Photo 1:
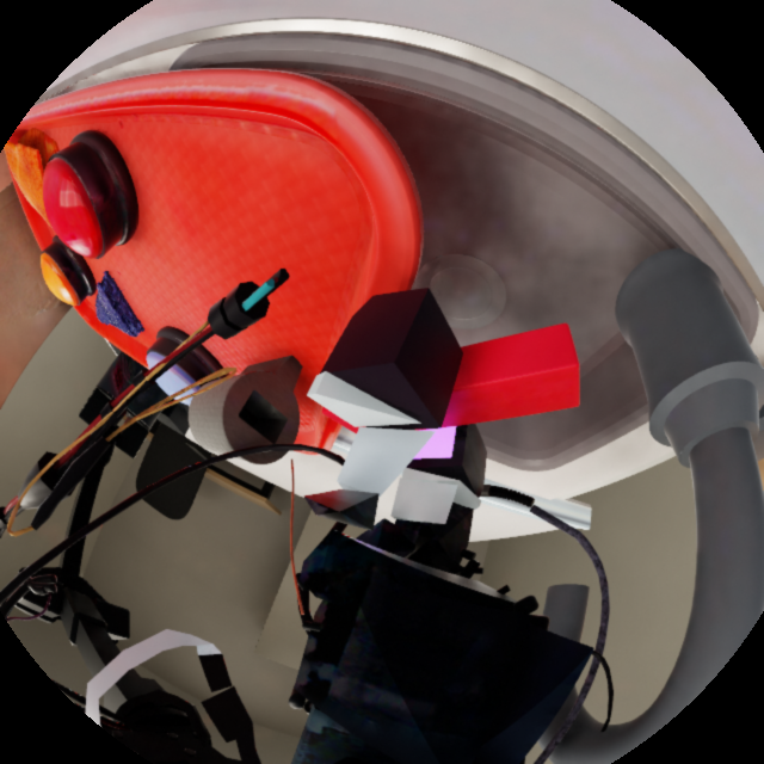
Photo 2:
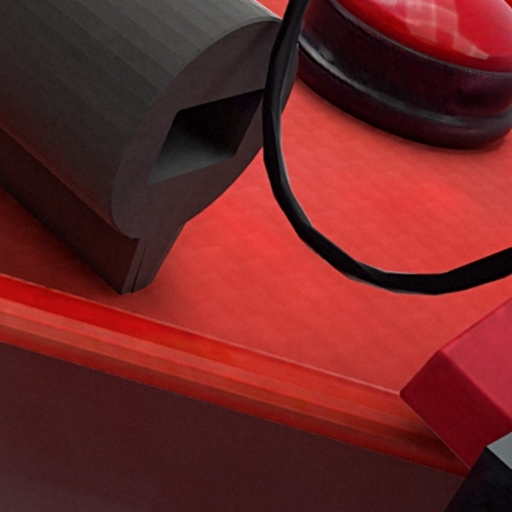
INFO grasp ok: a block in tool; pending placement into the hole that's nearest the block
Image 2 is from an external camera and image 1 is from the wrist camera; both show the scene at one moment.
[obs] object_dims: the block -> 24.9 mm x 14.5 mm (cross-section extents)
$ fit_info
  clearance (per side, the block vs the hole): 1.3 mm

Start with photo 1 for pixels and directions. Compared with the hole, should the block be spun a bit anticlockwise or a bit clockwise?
clockwise
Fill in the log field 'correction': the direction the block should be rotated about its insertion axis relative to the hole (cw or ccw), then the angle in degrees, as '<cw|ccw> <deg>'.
cw 11
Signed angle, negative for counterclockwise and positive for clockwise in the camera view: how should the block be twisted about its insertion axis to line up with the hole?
11°
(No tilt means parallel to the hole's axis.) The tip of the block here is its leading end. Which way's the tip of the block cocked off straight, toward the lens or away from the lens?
Toward
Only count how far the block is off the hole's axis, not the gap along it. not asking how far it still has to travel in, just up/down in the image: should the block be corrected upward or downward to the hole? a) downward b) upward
a
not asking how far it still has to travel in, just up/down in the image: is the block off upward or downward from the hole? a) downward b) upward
b
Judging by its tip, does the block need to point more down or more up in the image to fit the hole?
up
